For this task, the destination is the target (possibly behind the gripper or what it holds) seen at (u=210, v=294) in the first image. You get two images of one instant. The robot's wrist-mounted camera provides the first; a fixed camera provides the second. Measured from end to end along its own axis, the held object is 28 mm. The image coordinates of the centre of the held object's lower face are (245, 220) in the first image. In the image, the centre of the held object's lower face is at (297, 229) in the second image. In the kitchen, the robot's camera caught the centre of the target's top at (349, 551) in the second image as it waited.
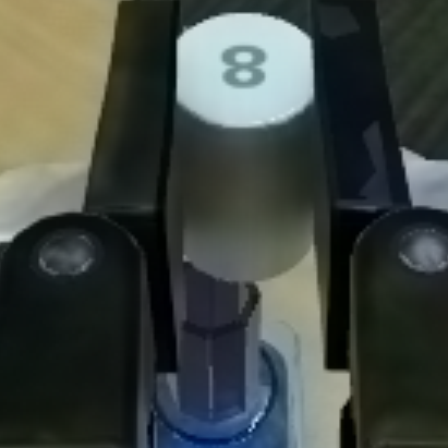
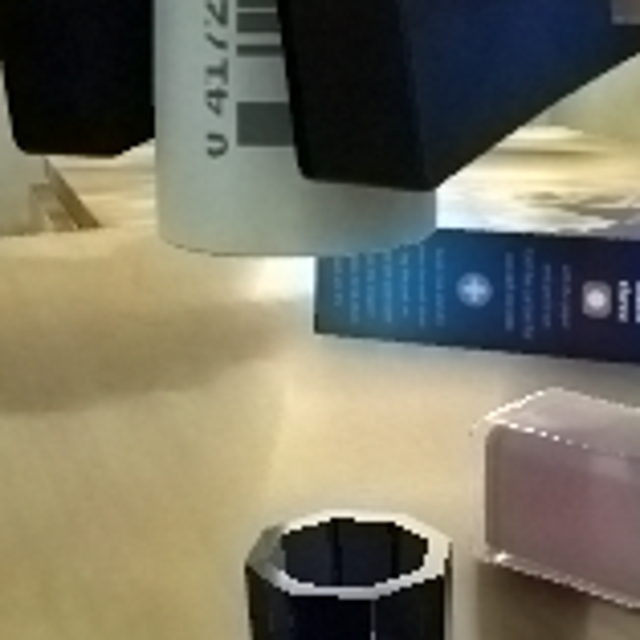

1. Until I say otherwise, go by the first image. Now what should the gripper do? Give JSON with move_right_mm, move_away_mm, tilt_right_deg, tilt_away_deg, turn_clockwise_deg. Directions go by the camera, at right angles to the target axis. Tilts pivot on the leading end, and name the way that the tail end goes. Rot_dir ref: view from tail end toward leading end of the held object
{"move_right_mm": -4.7, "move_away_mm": 2.4, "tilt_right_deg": 0, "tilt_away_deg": -1, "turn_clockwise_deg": 0}
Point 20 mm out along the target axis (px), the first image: (206, 205)
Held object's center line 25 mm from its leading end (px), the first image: (244, 82)
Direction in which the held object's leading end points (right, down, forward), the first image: [0.01, 0.72, 0.69]
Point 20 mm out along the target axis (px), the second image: (339, 244)
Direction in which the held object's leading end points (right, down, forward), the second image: [-0.03, 0.97, 0.24]
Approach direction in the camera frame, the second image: [-0.03, 0.97, 0.24]
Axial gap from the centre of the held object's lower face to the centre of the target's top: 20 mm
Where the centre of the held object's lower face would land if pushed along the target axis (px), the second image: (308, 523)
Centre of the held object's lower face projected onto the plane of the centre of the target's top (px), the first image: (245, 309)
